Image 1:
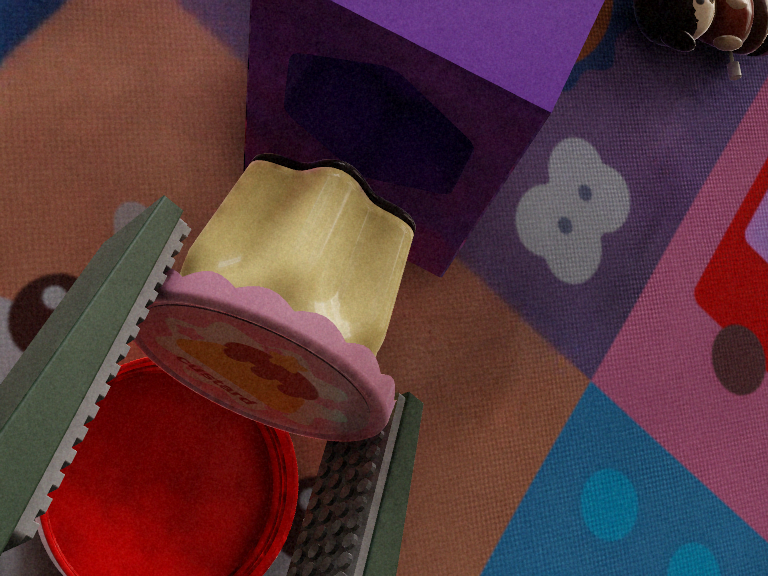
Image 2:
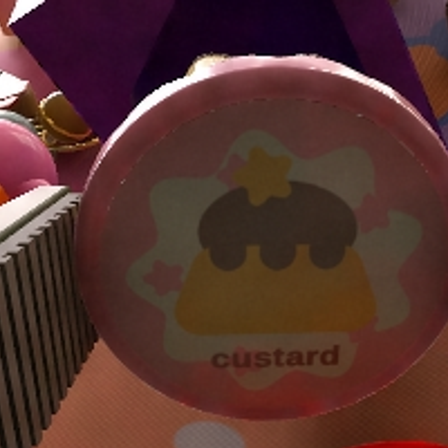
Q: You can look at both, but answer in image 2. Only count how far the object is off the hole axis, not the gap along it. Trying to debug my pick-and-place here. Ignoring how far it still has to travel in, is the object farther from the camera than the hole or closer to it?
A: Closer

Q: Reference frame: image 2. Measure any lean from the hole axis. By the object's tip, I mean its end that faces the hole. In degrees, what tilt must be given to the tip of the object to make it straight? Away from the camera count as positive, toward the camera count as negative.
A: -7.6°

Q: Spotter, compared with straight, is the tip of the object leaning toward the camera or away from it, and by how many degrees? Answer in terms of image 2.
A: Away from the camera, 7.6°

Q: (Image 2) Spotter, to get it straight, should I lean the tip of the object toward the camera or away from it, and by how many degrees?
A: Toward the camera, 7.6°
